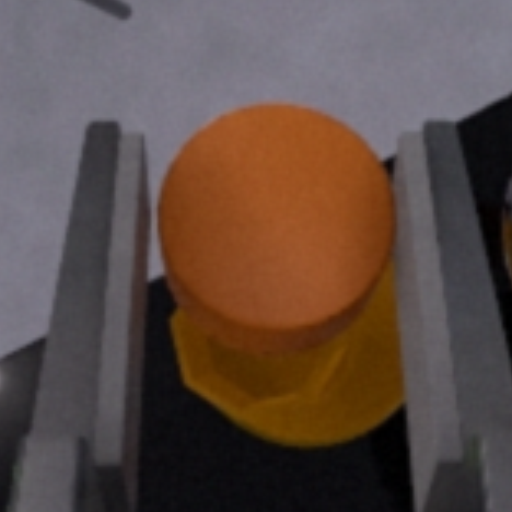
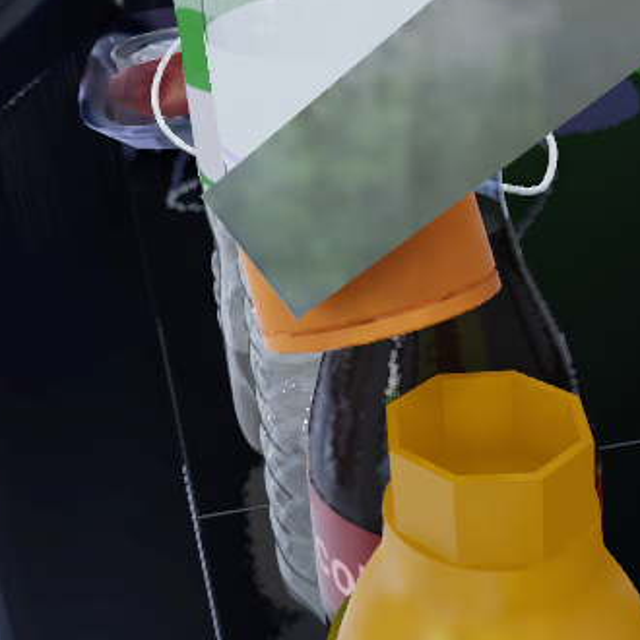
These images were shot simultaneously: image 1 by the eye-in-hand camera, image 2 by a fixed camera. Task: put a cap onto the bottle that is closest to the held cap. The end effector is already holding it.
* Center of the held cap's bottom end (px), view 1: (272, 247)
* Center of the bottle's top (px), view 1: (251, 336)
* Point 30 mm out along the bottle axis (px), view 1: (193, 352)
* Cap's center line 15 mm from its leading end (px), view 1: (277, 217)
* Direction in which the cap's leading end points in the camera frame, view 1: [-0.04, 0.30, 0.95]
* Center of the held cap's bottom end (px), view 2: (381, 318)
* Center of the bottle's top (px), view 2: (485, 422)
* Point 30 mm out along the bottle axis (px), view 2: (475, 213)
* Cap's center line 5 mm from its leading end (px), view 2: (371, 283)
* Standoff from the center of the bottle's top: 11.3 mm
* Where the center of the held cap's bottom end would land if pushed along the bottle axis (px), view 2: (387, 389)
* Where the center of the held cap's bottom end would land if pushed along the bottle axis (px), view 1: (289, 246)
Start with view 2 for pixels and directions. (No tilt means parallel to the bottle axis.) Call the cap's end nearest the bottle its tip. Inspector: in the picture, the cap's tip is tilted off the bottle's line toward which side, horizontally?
Right
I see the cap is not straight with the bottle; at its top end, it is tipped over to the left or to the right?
It is tipped to the left.
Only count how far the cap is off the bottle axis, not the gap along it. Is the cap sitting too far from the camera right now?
Yes
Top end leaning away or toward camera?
away
